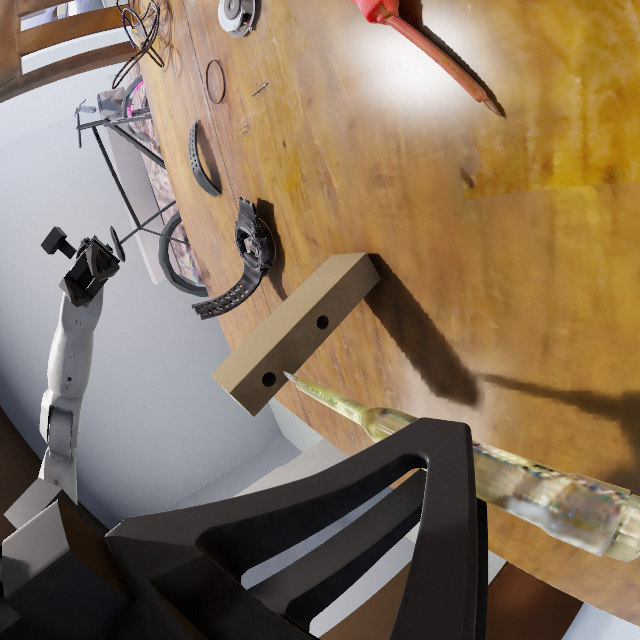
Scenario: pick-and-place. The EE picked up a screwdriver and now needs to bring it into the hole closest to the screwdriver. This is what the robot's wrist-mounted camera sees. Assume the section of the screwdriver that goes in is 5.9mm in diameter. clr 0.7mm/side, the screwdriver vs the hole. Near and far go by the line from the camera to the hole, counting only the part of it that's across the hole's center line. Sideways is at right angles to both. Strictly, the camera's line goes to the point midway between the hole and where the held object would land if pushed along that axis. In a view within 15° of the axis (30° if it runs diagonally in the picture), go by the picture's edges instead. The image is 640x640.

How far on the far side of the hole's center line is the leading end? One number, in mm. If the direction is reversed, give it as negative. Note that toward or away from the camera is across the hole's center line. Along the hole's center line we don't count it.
3.9
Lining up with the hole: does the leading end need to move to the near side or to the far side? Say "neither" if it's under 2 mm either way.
Near side
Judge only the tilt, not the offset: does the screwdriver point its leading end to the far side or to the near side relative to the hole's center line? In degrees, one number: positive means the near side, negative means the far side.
0
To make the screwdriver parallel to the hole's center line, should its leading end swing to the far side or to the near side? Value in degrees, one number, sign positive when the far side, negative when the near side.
0
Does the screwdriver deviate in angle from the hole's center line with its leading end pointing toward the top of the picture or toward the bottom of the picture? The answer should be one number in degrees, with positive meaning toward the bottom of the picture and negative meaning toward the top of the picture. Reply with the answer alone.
-1
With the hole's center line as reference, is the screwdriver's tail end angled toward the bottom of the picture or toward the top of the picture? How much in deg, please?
Down, 1°
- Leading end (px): [284, 373]
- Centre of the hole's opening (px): [269, 379]
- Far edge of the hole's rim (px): [274, 382]
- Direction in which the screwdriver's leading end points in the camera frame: [-0.55, -0.11, 0.83]
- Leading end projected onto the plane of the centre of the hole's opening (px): [281, 372]
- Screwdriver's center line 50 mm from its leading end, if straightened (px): [354, 407]
